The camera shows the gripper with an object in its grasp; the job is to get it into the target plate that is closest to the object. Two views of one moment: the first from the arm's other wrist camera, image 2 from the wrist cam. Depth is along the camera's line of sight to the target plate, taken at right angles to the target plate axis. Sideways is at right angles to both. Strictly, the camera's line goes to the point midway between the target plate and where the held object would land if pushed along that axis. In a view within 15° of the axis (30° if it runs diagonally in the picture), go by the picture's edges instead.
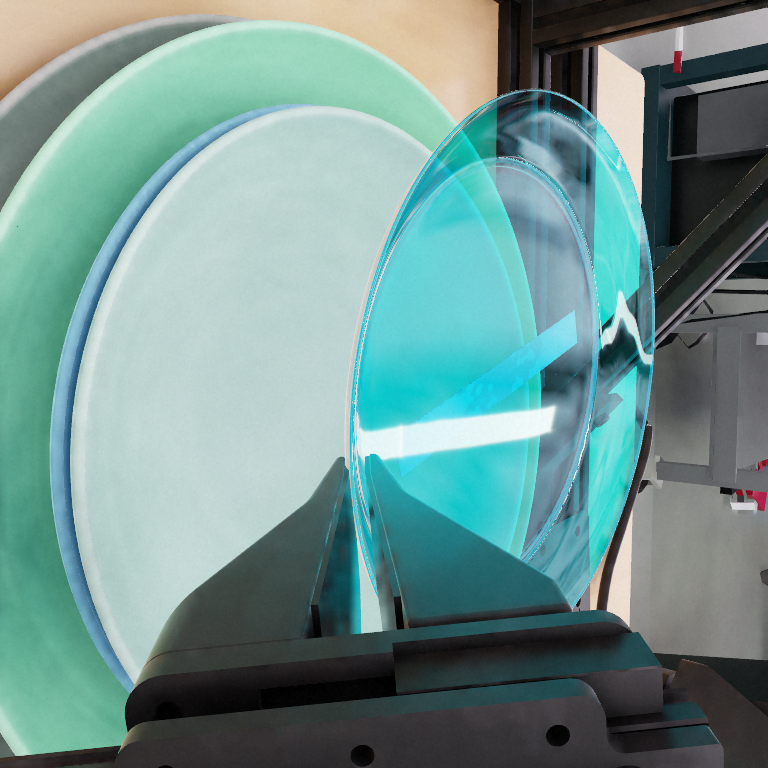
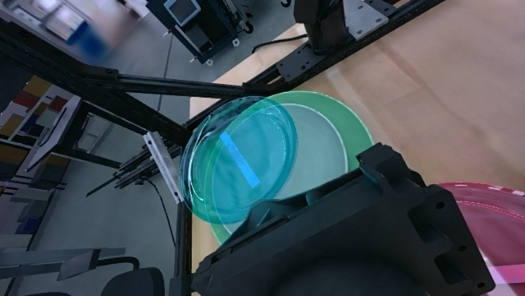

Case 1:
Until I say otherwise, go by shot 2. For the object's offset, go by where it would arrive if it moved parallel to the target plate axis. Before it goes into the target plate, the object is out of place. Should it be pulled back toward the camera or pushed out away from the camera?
Pulled back
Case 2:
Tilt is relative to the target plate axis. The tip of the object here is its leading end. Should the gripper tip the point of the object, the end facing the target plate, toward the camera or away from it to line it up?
Toward the camera
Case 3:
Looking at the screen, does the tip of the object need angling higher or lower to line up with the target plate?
Higher
